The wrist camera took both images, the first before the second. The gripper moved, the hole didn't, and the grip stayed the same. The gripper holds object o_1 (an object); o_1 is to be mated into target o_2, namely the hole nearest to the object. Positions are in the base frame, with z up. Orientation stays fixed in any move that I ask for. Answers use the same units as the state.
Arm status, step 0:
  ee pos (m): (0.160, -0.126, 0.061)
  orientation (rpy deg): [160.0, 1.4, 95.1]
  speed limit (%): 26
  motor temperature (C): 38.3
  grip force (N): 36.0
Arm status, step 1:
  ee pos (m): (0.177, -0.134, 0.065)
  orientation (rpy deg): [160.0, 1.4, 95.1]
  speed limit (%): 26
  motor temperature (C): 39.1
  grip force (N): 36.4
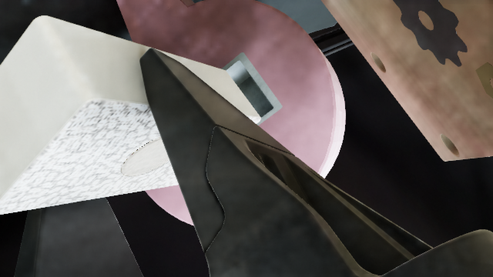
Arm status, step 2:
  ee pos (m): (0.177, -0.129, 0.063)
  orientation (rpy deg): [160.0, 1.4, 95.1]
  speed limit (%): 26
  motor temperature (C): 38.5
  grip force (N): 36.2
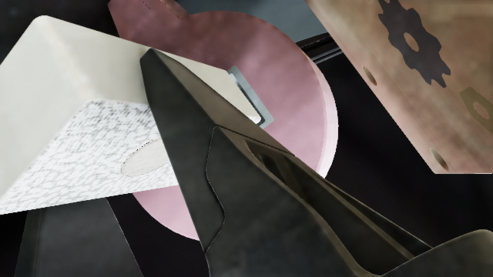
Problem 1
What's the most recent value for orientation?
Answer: [160.0, 1.4, 95.1]
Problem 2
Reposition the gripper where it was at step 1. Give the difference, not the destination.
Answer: (0.000, -0.005, 0.002)
